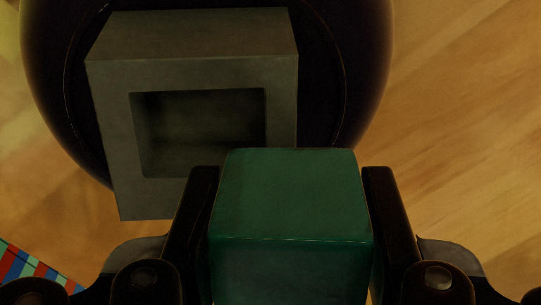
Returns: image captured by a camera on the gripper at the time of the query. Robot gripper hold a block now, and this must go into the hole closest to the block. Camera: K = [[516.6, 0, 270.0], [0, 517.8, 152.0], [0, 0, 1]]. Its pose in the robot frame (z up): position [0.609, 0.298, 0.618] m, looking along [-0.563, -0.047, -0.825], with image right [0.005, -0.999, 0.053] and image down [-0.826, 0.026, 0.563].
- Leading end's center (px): [291, 185]
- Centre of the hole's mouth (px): [201, 135]
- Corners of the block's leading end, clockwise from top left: [227, 144], [358, 146], [351, 222], [233, 219]
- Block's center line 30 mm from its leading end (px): [289, 269]
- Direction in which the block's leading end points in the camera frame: [0.05, -0.56, 0.83]
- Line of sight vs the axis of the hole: 33°
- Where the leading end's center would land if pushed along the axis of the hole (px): [285, 137]
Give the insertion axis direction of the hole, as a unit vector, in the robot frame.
[0.00, 0.00, -1.00]
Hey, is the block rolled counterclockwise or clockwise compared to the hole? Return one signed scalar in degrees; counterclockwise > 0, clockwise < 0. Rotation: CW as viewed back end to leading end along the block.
0
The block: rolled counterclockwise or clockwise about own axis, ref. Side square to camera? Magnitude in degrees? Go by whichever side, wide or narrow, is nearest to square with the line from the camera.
Counterclockwise, 1°
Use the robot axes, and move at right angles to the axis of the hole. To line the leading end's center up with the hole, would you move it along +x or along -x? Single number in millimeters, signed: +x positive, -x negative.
1.5
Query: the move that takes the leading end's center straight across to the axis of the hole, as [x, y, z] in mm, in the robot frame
[1.5, 25.0, 0.0]
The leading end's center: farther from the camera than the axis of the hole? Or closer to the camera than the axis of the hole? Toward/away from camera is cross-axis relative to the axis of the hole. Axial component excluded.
Farther
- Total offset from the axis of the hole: 25.0 mm
